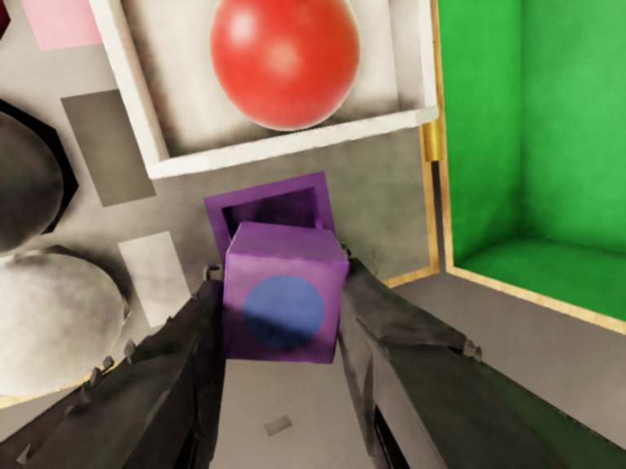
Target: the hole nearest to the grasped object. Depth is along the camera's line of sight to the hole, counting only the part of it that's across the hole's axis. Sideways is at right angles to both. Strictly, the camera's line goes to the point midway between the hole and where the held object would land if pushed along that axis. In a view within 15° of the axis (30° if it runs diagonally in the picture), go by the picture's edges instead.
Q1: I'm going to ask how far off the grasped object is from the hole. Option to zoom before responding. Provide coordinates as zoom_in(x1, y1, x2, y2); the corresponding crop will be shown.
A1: zoom_in(120, 120, 390, 390)
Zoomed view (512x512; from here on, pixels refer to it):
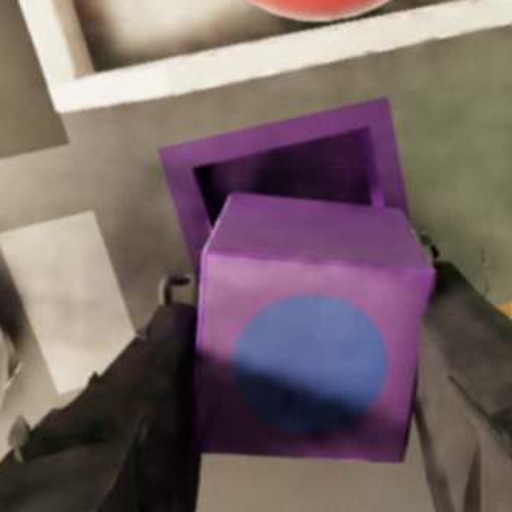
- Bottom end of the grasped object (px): (309, 280)
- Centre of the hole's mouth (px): (302, 231)
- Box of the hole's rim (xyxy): [190, 127, 399, 332]
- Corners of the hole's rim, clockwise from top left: (190, 167), (371, 127), (399, 287), (234, 332)
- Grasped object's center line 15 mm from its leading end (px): (310, 332)
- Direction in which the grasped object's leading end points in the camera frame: [-0.09, -0.28, 0.96]
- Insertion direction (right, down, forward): [-0.26, -0.26, 0.93]
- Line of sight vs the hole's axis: 19 deg
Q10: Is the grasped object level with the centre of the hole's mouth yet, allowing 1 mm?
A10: No
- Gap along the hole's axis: 9.6 mm
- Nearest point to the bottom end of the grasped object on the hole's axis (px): (314, 251)
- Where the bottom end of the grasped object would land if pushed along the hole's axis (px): (298, 257)
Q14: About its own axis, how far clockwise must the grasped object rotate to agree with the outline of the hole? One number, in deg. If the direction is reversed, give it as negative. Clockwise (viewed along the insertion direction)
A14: -17
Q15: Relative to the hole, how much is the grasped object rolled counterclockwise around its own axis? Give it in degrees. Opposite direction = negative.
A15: -17
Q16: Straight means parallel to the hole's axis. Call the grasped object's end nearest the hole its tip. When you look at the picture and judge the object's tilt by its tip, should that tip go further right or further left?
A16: The tip should go further left.
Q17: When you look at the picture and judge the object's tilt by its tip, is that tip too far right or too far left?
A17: The tip is too far right.
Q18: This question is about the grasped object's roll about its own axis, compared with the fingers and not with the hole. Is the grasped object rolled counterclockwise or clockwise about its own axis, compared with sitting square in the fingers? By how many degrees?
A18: 9 deg clockwise
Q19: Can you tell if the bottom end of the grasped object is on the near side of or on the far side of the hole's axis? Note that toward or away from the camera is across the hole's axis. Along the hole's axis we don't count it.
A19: Far side
